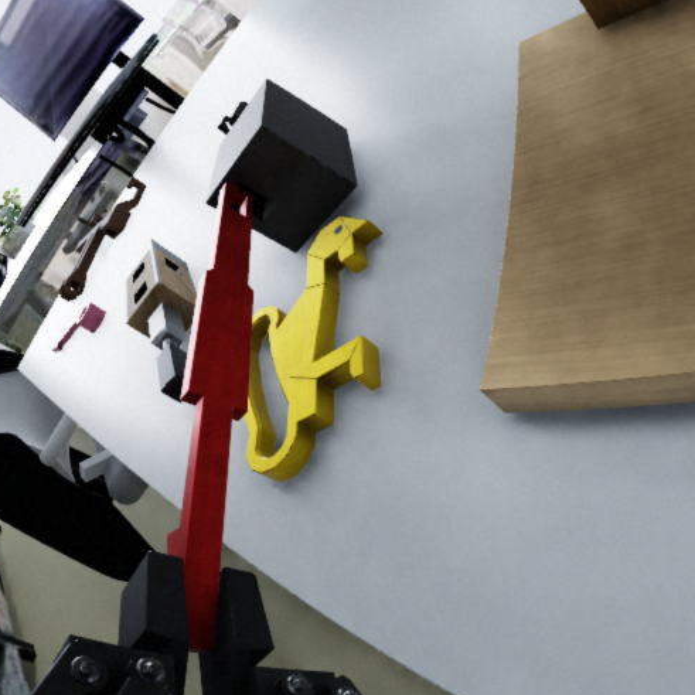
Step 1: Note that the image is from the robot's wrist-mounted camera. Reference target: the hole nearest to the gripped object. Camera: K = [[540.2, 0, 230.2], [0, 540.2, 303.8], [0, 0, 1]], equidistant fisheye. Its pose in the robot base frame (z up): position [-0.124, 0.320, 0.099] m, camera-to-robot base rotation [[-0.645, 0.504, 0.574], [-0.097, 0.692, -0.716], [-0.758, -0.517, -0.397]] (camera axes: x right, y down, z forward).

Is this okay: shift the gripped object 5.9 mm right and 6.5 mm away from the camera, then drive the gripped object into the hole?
No. Twist the gripped object 3° clockwise, as seen from its back end. Then make that move, and slide it straight in.

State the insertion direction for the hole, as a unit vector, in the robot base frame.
[0.00, -1.00, 0.00]

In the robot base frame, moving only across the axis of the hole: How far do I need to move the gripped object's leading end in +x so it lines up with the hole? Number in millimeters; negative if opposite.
2.0

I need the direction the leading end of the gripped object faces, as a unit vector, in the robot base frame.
[0.04, -1.00, 0.01]

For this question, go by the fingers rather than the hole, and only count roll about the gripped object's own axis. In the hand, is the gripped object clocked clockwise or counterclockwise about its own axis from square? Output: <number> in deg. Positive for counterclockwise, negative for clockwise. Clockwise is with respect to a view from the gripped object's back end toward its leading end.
2

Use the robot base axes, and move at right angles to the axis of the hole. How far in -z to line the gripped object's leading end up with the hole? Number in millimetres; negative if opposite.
8.6

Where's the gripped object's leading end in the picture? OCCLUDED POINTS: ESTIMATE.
(237, 188)

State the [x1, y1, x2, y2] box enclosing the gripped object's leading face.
[223, 180, 250, 197]

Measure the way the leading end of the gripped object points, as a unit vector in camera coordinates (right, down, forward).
[0.06, -0.67, 0.74]

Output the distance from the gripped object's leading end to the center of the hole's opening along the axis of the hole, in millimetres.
2.0 mm

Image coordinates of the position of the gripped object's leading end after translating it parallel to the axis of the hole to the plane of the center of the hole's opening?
(237, 186)

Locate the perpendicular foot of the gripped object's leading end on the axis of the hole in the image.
(250, 204)
